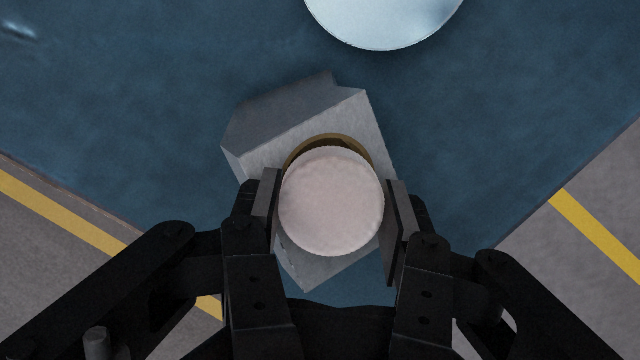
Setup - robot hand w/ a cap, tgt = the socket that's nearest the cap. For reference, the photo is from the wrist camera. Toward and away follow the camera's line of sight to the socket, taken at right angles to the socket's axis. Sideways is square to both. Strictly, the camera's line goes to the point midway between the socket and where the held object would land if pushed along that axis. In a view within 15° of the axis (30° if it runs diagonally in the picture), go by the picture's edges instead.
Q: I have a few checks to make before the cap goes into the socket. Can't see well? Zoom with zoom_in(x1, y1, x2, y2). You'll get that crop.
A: zoom_in(230, 50, 410, 230)
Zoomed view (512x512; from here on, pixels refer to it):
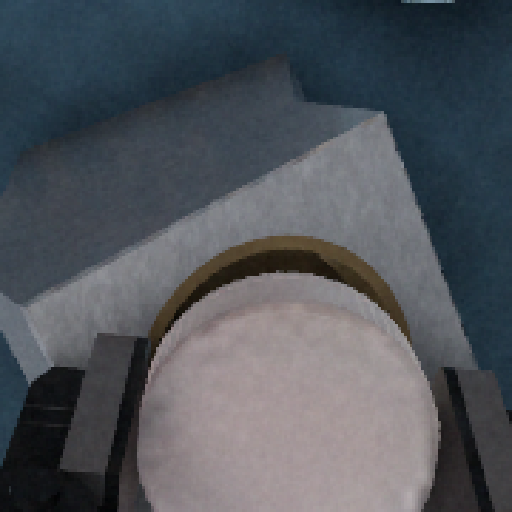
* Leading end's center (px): (284, 409)
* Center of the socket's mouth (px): (280, 387)
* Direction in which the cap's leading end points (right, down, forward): [-0.01, -0.27, 0.96]
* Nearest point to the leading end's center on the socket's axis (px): (307, 402)
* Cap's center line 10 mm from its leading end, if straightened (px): (315, 428)
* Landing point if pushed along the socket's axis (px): (257, 393)

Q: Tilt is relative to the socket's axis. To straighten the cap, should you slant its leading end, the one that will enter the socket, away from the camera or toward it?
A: toward

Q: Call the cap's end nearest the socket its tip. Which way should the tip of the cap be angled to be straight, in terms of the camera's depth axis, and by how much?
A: Toward the camera, 18.2°

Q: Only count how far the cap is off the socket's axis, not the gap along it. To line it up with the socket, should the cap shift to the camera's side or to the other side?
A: the other side

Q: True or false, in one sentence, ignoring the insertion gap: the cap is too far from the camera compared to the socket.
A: False, it is not too far from the camera.

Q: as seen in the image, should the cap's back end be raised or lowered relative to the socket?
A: it should be raised.
